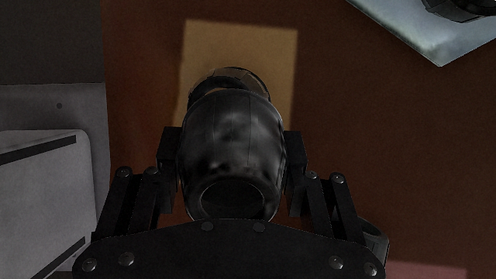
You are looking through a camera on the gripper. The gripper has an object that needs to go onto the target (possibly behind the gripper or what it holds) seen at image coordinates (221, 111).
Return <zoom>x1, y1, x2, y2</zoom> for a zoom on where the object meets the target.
<zoom>190, 50, 390, 250</zoom>
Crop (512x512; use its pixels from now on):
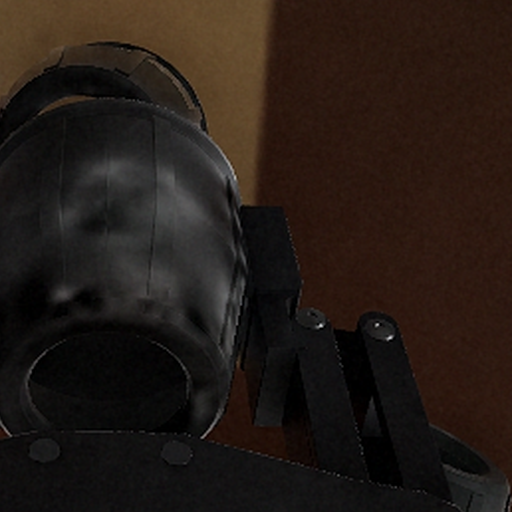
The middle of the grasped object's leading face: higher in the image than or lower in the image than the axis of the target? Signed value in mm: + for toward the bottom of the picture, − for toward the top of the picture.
9.1
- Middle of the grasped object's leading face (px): [110, 212]
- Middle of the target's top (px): [79, 156]
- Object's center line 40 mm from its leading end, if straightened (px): [75, 249]
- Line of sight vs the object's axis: 35°
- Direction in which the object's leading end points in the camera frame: [-0.02, -0.58, 0.81]
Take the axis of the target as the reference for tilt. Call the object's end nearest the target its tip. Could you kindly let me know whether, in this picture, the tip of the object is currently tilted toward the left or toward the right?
The tip is tilted toward the left.
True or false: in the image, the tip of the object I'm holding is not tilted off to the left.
False
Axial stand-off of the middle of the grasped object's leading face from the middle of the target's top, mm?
Unclear when looking along the axis: about 7 to 27 mm. A look from the side would help.
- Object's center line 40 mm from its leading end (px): [108, 368]
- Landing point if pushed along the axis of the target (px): [118, 204]
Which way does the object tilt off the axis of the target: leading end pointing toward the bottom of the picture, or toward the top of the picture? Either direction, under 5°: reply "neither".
Up
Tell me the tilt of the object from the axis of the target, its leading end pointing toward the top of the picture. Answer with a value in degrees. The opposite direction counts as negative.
27
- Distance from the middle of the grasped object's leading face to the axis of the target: 11.6 mm
